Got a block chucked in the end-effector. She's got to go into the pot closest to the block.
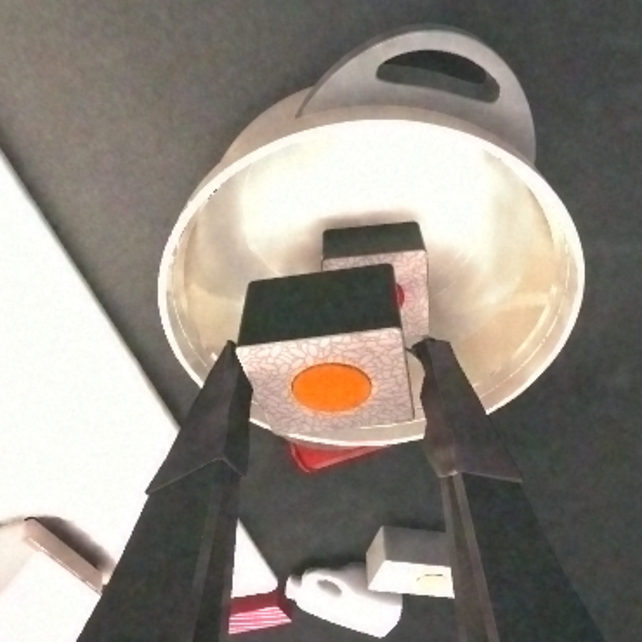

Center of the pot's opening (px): x=372, y=317
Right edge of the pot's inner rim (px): x=573, y=306
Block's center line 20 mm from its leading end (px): x=332, y=383
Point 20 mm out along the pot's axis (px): x=378, y=375
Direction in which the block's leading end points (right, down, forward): [-0.03, -0.61, 0.79]
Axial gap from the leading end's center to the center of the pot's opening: 3.3 mm
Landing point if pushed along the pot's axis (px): x=331, y=309
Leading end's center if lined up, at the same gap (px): x=373, y=326
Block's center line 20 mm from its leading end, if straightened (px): x=332, y=377
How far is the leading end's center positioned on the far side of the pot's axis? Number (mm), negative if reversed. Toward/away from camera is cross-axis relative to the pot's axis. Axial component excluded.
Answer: -3.8
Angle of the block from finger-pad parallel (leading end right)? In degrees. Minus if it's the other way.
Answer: 0
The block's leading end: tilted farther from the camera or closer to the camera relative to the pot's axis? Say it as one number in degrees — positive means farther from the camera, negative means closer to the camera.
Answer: -6
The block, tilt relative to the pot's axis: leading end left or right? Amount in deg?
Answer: 0°
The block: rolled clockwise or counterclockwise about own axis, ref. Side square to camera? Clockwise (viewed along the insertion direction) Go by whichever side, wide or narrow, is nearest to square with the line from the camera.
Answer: Counterclockwise
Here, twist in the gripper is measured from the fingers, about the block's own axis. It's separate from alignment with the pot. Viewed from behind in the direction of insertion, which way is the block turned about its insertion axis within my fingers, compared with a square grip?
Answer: Anticlockwise
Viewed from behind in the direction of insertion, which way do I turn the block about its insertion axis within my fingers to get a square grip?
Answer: Clockwise
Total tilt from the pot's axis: 6°
